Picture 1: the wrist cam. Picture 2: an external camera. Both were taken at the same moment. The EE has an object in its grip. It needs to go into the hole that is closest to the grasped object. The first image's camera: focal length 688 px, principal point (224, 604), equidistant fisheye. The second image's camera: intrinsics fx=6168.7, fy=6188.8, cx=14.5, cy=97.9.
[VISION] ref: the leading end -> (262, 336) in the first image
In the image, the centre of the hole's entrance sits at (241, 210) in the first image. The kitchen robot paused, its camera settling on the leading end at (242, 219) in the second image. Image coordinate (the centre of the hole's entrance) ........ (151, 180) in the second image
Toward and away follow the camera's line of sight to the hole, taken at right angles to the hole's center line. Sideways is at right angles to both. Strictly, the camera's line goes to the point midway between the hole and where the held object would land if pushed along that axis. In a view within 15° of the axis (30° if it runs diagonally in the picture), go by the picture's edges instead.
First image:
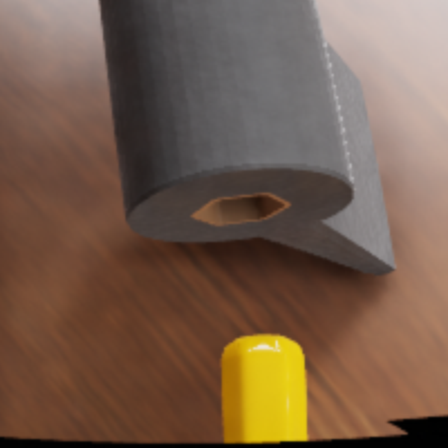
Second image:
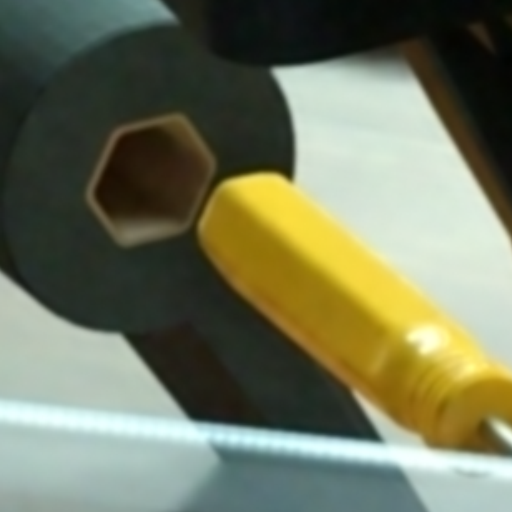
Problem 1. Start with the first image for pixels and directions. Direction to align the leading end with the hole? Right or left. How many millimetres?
0 mm
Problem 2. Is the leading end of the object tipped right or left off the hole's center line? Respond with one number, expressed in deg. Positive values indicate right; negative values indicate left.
6
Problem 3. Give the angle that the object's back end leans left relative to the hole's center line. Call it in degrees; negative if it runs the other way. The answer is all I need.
6
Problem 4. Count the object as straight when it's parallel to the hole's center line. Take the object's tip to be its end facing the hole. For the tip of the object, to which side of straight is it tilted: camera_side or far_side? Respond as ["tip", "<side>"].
["tip", "far_side"]
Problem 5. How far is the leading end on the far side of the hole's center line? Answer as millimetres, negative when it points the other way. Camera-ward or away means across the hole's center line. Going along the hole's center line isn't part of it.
-3
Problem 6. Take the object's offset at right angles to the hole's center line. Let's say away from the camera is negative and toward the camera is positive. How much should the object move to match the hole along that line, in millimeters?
-3 mm
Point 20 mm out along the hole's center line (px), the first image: (262, 359)
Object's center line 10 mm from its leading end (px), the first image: (264, 417)
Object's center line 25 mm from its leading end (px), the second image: (354, 313)
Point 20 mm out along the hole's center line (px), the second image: (256, 258)
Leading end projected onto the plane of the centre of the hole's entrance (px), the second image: (151, 151)
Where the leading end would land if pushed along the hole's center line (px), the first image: (242, 203)
